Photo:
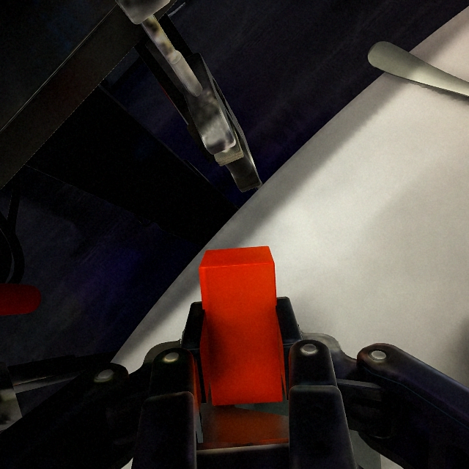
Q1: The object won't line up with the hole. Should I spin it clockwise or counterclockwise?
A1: Spin it 17° clockwise.

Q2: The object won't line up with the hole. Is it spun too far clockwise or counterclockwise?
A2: It's spun 17° too far counterclockwise.

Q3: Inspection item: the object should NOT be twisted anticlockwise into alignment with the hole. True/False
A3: True

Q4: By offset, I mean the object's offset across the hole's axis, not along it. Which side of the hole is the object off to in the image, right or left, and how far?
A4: Left, 13.0 mm

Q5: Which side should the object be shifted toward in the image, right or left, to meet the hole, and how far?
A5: Right, 13.0 mm

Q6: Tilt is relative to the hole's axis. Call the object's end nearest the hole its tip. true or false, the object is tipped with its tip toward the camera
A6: true

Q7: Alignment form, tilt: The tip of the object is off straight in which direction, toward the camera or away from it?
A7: The tip is off straight by 4° toward the camera.

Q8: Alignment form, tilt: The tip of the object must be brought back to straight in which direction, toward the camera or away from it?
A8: The tip must be brought back 4° away from the camera.

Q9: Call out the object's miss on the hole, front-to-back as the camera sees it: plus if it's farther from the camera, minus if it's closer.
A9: +2.0 mm

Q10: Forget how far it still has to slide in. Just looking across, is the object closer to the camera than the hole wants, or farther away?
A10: farther away
